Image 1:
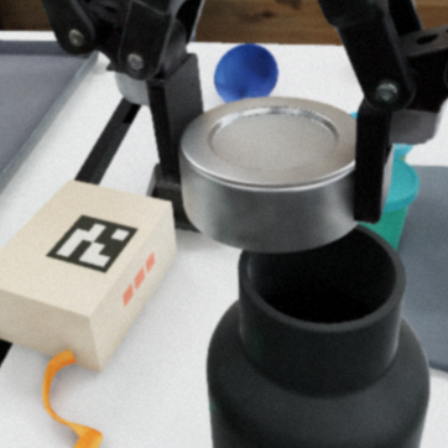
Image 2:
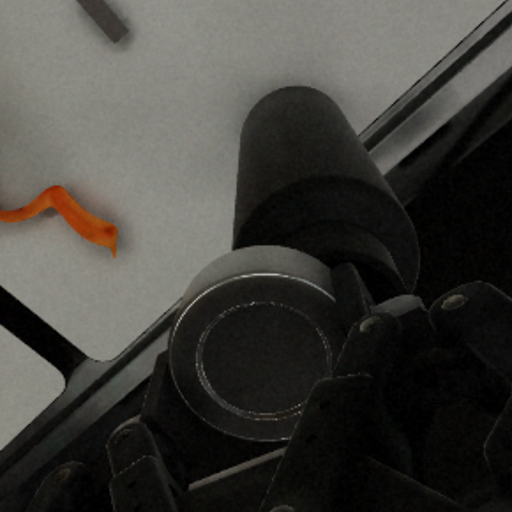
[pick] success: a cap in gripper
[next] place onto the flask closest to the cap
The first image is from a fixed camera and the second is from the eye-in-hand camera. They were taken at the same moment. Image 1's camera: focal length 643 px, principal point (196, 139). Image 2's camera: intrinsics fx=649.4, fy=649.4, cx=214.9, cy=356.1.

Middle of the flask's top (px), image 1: (320, 266)
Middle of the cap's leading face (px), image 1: (273, 196)
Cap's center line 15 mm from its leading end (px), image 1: (272, 155)
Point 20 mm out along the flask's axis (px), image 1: (323, 213)
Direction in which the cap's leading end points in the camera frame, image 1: [0.07, 0.87, 0.48]
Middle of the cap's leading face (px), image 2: (266, 330)
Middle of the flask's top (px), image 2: (336, 319)
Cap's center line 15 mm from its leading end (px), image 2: (264, 352)
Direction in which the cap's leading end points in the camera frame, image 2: [0.10, -0.48, 0.87]
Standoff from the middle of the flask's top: 1.11 cm
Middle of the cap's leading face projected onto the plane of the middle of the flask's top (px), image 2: (265, 314)
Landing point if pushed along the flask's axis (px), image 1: (273, 224)

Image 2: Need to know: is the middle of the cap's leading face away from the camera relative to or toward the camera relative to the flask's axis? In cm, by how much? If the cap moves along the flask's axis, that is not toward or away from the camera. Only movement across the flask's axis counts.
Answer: Toward, 0.59 cm

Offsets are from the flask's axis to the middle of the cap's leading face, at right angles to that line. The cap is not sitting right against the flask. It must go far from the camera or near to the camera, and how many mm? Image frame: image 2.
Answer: Far from the camera, by 5.9 mm.

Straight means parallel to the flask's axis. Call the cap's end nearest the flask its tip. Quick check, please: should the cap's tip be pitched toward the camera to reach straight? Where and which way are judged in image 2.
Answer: Yes

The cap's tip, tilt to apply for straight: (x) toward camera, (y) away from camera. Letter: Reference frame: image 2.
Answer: x
